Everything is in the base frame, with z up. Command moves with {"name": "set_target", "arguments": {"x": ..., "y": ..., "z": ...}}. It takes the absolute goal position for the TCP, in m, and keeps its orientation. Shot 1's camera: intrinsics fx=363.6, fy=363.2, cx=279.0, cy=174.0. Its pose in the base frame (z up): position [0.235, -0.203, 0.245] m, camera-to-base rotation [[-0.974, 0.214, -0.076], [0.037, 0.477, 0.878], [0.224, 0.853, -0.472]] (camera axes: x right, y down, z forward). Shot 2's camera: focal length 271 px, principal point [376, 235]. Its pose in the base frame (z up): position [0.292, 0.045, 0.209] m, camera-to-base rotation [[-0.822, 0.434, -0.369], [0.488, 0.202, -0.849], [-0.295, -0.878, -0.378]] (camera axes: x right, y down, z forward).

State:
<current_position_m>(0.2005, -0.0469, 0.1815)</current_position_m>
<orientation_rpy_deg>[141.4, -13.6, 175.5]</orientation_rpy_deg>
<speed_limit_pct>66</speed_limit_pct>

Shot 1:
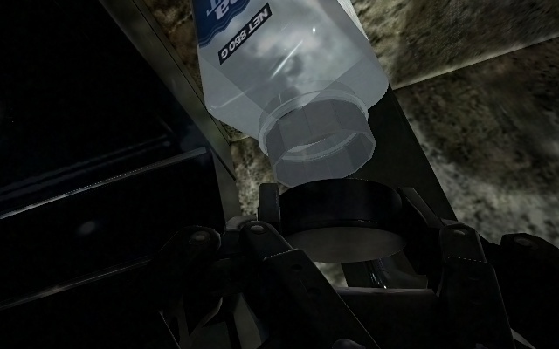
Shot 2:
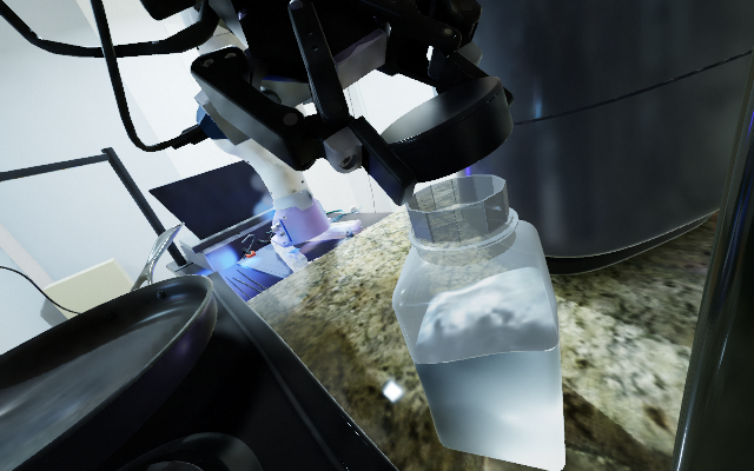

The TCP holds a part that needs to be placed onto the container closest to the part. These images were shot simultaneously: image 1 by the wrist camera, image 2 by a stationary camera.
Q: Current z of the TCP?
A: 0.1815
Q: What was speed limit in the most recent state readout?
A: 66%
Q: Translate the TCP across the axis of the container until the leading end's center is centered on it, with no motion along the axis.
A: {"name": "set_target", "arguments": {"x": 0.2004, "y": -0.0500, "z": 0.1815}}
